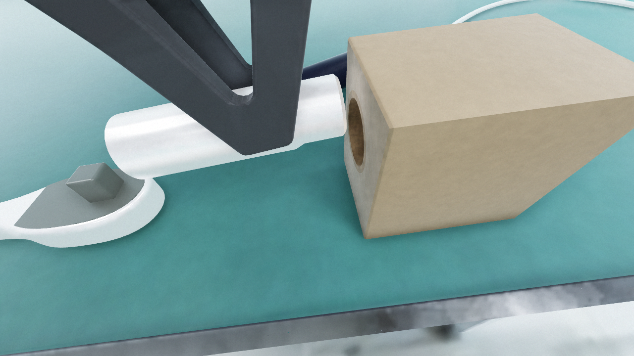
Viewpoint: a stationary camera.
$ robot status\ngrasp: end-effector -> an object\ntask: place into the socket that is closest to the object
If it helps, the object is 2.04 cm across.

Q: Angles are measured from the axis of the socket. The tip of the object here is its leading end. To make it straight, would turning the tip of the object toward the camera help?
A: No
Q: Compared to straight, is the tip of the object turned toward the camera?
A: Yes
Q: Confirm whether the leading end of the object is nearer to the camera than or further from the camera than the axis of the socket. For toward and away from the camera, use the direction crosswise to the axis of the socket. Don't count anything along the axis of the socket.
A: Nearer
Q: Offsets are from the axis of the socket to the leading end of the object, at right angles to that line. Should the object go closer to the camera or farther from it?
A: Farther
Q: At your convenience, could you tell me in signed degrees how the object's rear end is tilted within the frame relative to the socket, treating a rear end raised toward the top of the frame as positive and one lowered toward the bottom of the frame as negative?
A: -4°
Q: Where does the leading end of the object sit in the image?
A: (340, 105)
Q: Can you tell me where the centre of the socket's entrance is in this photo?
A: (355, 133)
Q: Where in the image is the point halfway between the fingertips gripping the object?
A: (269, 128)
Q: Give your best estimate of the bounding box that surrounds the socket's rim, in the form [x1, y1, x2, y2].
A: [348, 97, 364, 166]
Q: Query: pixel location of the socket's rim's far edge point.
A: (349, 132)
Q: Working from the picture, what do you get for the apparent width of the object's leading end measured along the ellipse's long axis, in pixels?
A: 63 px
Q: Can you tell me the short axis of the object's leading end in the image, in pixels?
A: 8 px
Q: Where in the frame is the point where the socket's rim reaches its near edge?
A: (363, 134)
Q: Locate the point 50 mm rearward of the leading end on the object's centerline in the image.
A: (180, 138)
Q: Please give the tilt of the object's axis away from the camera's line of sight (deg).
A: 83°
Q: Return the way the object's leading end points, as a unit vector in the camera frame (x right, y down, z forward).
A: [0.98, -0.19, -0.03]
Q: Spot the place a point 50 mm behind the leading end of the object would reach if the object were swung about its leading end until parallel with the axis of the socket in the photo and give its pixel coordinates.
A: (174, 127)
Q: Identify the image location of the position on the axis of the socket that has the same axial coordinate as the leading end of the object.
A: (342, 134)
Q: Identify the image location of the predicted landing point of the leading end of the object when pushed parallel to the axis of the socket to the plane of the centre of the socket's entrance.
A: (354, 103)
